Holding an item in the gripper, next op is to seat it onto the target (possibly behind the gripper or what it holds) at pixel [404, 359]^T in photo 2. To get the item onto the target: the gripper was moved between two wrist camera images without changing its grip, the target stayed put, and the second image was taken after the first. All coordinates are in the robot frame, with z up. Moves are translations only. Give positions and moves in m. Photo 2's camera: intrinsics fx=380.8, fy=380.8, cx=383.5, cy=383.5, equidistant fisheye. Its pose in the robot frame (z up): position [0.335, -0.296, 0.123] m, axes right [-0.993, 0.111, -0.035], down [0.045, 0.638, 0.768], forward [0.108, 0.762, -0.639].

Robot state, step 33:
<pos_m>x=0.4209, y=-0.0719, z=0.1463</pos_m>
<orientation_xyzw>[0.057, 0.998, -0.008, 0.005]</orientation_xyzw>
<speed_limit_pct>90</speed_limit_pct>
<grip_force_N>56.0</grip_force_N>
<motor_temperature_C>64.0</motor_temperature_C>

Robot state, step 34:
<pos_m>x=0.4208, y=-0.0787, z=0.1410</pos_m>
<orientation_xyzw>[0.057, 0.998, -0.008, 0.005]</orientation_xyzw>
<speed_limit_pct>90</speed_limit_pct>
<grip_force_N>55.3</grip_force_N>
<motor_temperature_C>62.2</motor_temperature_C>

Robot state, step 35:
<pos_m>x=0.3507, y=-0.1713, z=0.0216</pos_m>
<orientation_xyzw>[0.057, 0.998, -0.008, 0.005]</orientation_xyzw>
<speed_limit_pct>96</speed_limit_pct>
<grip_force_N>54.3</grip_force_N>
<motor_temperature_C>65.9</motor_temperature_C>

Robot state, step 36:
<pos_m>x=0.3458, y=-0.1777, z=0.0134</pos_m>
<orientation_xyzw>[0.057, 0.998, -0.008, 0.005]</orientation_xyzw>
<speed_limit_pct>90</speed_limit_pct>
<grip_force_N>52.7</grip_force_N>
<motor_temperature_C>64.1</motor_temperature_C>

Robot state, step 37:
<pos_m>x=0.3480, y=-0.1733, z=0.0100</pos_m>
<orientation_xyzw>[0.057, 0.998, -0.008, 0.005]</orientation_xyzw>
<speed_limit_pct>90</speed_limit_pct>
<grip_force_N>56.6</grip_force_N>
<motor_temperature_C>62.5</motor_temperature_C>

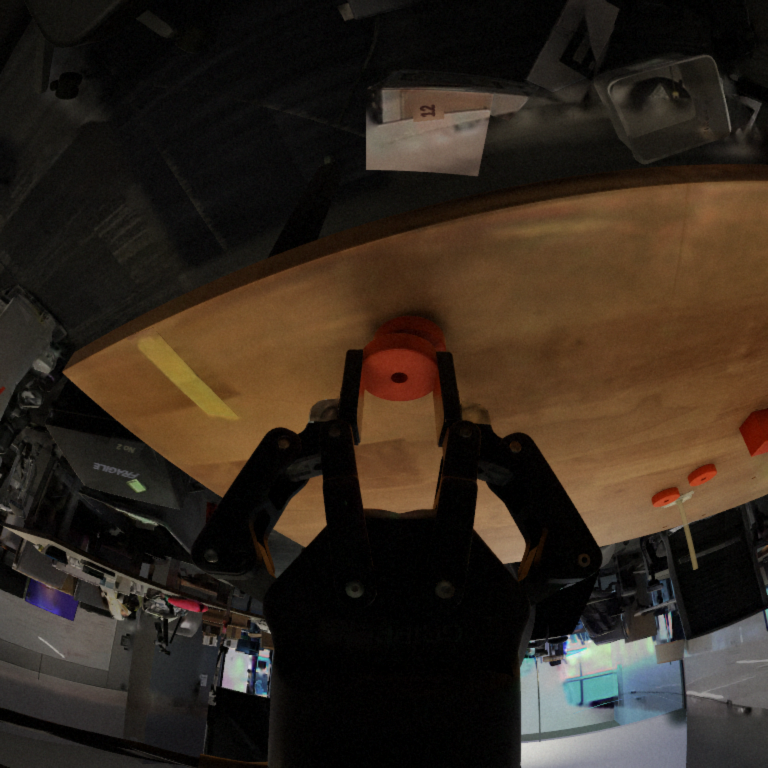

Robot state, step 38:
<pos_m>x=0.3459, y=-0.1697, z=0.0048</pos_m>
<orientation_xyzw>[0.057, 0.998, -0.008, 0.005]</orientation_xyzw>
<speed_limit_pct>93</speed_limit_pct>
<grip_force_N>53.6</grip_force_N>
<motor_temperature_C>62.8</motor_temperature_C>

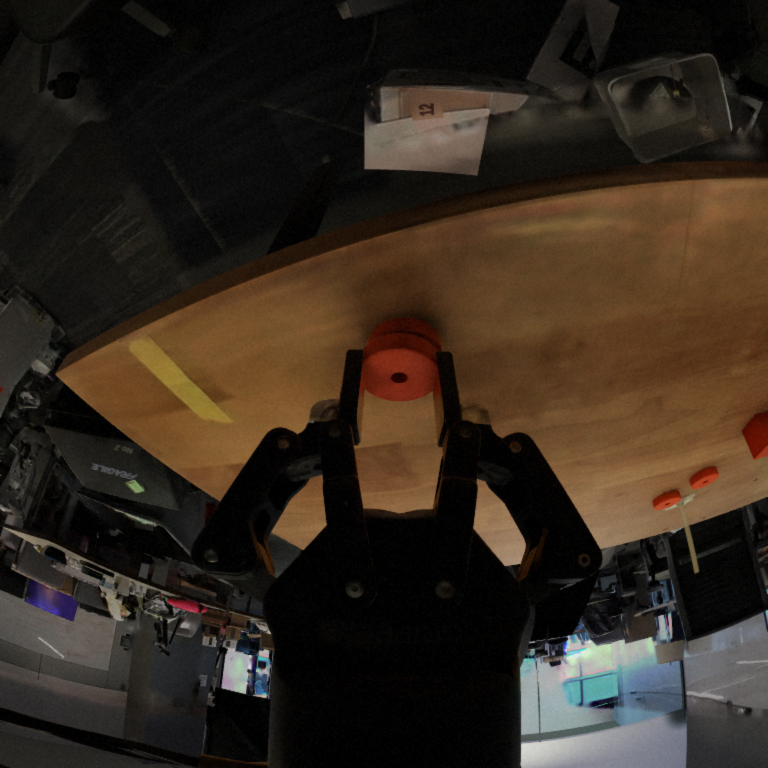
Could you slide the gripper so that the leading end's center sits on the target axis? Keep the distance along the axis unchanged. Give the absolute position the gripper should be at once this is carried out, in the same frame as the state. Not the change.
x=0.3440, y=-0.1658, z=0.0048

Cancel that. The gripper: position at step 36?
x=0.3458, y=-0.1777, z=0.0134

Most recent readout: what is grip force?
53.6 N
